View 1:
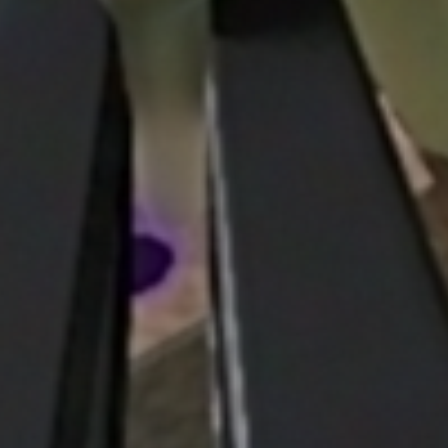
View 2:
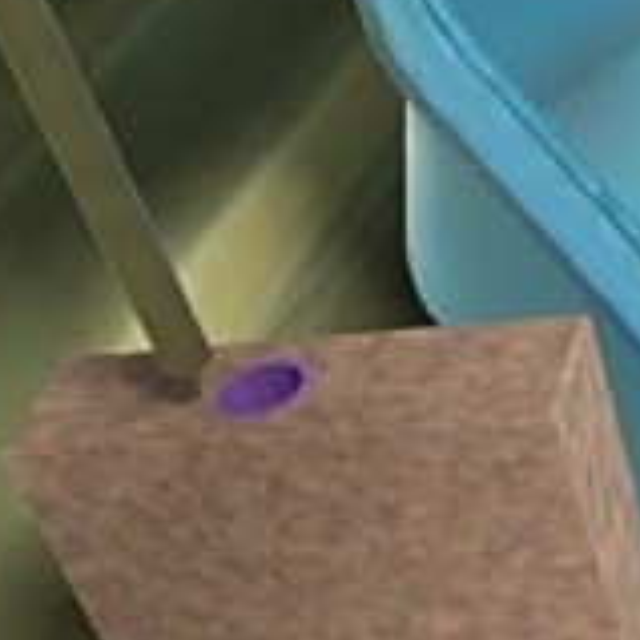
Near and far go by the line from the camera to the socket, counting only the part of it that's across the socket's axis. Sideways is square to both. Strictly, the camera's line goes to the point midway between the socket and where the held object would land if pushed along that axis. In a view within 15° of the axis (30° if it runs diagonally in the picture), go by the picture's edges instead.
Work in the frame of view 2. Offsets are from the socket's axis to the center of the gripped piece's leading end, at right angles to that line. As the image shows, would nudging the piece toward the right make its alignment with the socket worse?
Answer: No

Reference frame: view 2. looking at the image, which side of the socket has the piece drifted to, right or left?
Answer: left

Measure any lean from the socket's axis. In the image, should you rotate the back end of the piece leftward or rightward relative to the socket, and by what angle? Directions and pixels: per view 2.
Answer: Rightward, 2°
